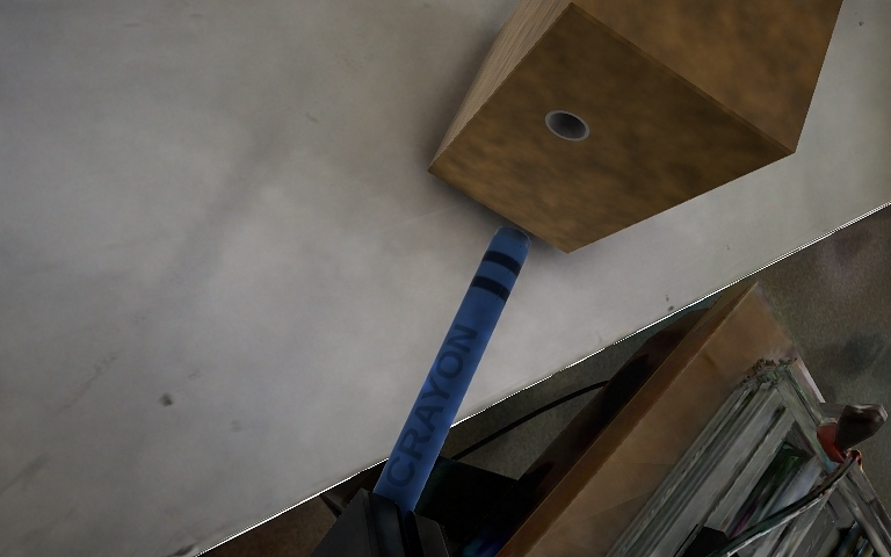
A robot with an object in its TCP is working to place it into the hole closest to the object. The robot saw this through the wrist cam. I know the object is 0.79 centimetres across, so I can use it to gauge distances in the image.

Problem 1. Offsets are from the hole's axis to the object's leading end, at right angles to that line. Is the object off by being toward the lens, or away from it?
Toward the lens, 5.2 mm.
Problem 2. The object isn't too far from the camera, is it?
No, it isn't.
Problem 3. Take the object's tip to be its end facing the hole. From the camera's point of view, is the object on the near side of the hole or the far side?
The near side.
